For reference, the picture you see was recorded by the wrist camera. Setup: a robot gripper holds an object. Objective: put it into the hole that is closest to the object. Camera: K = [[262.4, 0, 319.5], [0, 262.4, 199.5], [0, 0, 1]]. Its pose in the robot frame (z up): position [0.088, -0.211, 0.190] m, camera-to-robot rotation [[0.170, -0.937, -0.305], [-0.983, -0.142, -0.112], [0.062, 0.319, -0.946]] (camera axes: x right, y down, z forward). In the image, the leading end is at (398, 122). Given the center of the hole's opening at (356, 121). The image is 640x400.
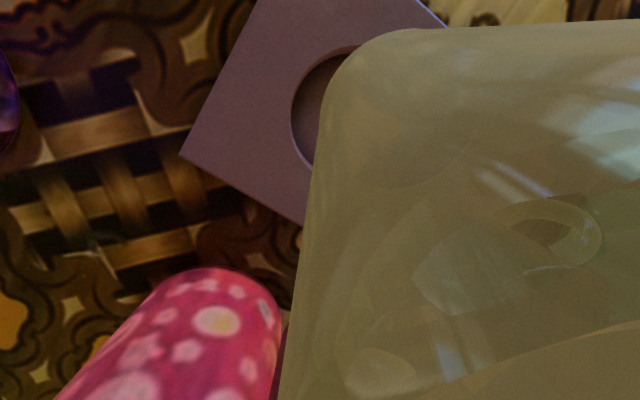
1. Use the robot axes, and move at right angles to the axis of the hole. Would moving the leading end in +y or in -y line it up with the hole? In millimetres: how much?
15.0 mm +y
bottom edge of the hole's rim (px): (353, 186)
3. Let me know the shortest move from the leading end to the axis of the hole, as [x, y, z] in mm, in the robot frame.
[-3.0, 15.0, 0.0]
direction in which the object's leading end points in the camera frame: [0.06, -0.51, 0.86]
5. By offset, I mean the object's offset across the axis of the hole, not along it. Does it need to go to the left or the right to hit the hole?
left
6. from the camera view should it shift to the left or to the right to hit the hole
to the left
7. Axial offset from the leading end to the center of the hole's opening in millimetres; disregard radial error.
Unclear when looking along the axis: about 26 to 43 mm. A look from the side would settle it.
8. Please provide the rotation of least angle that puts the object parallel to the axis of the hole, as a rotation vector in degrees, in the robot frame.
[5, 13, 0]
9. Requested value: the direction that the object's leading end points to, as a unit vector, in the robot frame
[0.23, -0.09, -0.97]
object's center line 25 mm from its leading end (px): (410, 138)
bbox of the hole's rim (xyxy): [289, 45, 422, 186]
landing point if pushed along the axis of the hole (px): (381, 120)
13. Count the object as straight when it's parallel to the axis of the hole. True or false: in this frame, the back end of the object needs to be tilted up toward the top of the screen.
True
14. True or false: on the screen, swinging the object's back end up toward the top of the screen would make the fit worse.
False
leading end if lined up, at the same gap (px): (368, 123)
